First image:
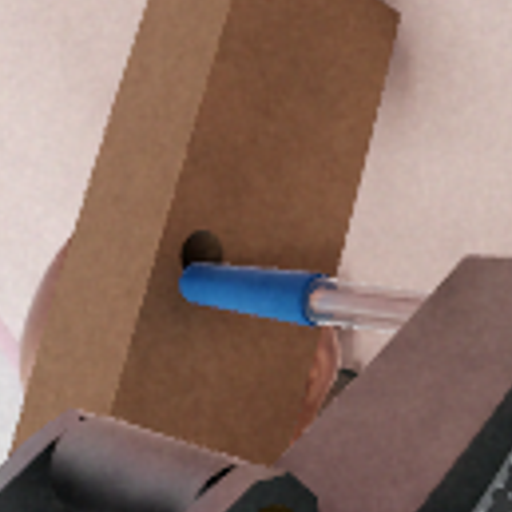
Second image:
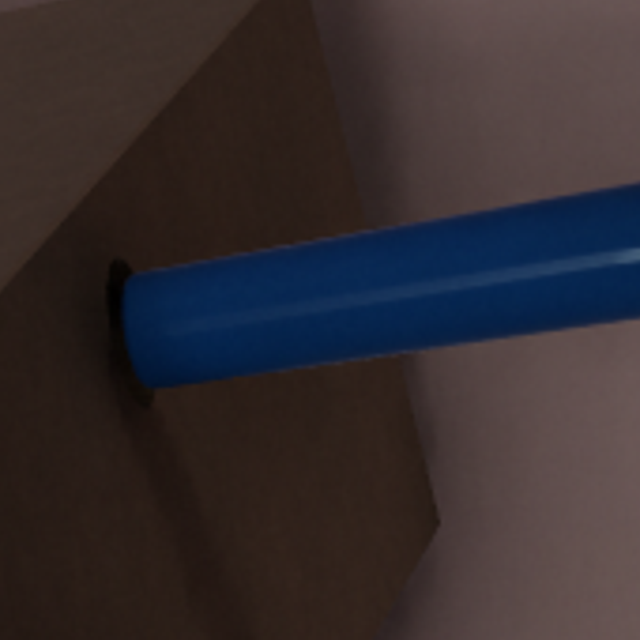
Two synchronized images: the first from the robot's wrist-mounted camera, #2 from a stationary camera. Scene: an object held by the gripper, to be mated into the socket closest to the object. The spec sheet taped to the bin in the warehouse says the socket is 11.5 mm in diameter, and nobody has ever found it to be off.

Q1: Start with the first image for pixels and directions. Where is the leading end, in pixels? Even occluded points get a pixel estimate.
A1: (194, 282)
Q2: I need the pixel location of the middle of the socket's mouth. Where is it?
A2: (202, 255)
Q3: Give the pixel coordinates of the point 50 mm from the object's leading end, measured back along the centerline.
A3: (354, 304)
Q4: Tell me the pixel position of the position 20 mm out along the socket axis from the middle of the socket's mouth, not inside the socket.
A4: (255, 260)
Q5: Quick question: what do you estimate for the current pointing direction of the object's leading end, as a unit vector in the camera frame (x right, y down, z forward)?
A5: [-0.56, -0.04, 0.83]
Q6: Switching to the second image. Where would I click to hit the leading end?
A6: (134, 332)
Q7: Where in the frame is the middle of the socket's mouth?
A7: (131, 333)
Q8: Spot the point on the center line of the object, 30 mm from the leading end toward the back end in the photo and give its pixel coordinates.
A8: (527, 268)
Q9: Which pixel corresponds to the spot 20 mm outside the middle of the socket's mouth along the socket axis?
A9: (387, 283)
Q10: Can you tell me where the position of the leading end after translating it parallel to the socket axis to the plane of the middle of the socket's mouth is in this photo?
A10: (108, 338)
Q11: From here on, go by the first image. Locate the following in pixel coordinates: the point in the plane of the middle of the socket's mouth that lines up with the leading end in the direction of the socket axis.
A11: (189, 281)
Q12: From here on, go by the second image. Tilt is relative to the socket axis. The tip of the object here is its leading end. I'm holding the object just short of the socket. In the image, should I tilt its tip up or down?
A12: Down
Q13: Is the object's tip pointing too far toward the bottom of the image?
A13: No
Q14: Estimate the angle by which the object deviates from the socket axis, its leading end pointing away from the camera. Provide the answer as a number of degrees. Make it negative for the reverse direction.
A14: -0.7
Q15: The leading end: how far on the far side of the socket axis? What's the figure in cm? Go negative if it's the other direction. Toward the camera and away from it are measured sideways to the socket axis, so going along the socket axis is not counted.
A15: -0.67
